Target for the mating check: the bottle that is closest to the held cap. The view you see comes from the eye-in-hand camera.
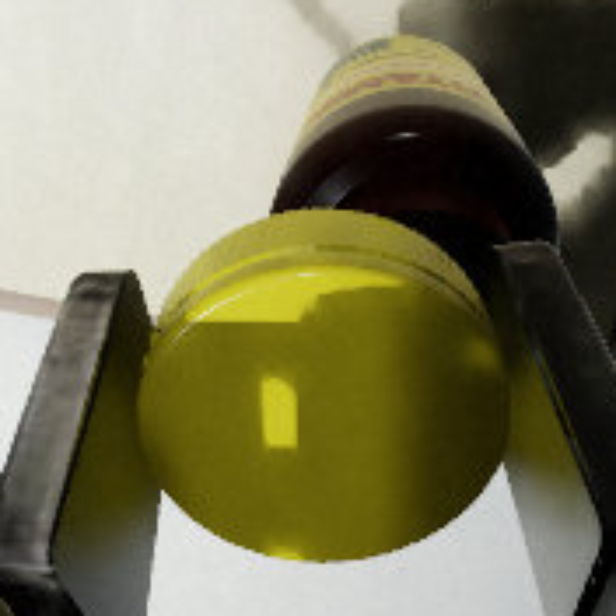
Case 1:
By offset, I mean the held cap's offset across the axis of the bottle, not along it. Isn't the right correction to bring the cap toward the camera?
No
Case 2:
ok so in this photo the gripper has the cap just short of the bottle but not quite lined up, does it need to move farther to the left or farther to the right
farther to the right
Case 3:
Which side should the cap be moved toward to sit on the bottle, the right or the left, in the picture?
right
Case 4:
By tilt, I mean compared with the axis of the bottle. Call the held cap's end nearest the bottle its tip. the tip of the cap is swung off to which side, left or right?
left
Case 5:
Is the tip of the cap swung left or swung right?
It's swung left.
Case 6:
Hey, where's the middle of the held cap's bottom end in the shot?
(323, 365)
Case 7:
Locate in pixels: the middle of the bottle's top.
(419, 312)
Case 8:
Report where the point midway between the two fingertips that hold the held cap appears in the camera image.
(318, 324)
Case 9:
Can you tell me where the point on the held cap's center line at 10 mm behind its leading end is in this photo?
(325, 415)
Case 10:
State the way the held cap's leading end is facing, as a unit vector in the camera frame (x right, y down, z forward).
[-0.06, -0.27, 0.96]
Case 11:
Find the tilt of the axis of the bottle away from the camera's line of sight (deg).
30
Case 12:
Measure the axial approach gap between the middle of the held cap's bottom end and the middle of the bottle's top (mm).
20
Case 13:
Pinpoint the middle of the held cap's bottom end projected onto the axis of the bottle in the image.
(426, 391)
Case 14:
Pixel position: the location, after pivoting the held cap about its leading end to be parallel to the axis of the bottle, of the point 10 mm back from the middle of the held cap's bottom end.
(316, 417)
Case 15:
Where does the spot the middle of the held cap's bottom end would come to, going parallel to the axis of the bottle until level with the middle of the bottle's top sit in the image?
(333, 289)
